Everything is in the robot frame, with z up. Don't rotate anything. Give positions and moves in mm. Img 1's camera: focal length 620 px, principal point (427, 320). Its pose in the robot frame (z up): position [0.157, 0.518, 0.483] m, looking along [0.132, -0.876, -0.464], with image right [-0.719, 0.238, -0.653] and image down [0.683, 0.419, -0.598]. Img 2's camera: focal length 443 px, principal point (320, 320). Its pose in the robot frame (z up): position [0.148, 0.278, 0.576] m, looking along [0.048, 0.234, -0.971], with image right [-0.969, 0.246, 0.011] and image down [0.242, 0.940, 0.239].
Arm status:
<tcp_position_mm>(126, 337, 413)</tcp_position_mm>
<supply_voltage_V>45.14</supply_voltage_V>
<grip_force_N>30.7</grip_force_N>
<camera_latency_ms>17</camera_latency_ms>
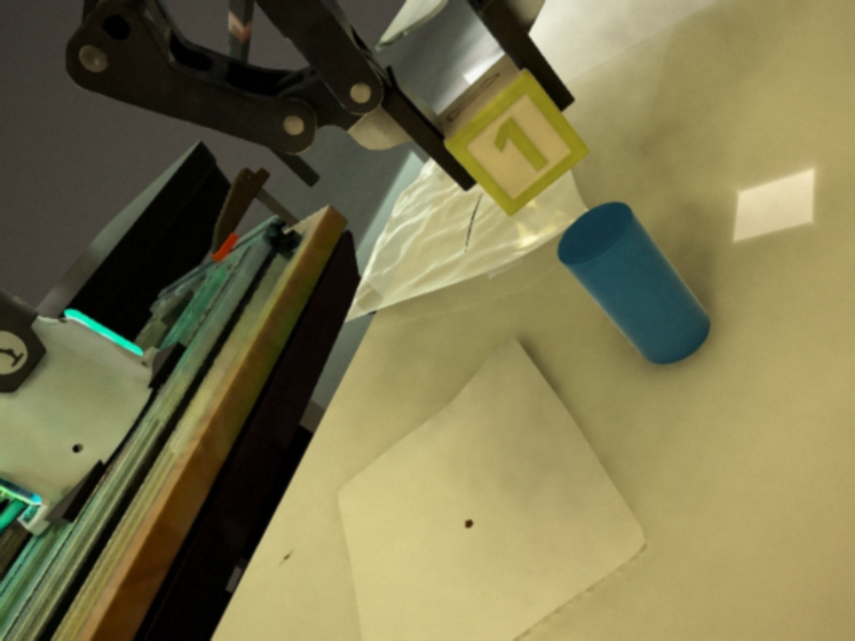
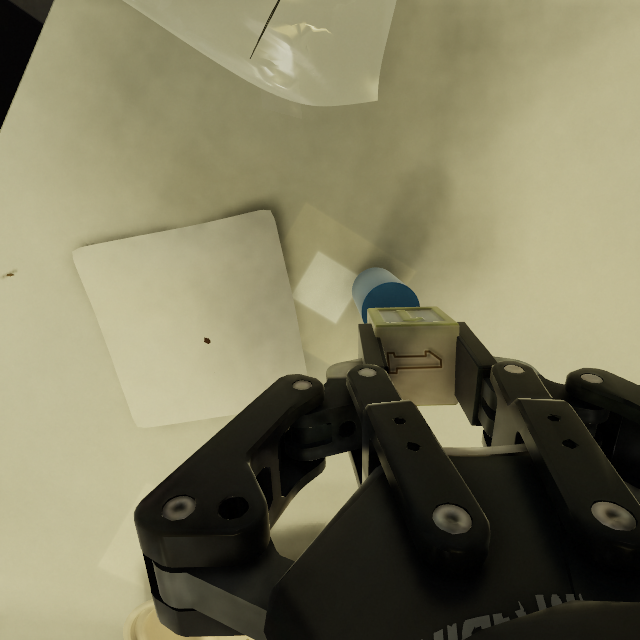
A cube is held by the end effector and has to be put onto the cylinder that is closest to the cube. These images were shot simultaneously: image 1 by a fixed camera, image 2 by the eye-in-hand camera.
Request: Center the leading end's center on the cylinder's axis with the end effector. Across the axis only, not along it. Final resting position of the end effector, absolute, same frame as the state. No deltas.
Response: (124, 332, 413)
